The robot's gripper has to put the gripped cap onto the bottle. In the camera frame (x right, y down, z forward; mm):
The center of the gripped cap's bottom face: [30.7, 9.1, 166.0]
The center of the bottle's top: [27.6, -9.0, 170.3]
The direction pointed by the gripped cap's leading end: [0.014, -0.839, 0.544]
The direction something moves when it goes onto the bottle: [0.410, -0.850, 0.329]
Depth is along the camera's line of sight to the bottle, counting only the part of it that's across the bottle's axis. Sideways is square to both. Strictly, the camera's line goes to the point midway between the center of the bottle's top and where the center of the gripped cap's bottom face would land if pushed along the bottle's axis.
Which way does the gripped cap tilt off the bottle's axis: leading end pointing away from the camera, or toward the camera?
away
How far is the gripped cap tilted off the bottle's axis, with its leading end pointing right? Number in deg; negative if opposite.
-23
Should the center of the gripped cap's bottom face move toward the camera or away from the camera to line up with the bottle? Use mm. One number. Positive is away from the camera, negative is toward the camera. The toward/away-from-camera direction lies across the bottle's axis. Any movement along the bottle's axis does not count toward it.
-2.6
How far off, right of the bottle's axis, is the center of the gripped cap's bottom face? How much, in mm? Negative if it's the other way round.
10.4
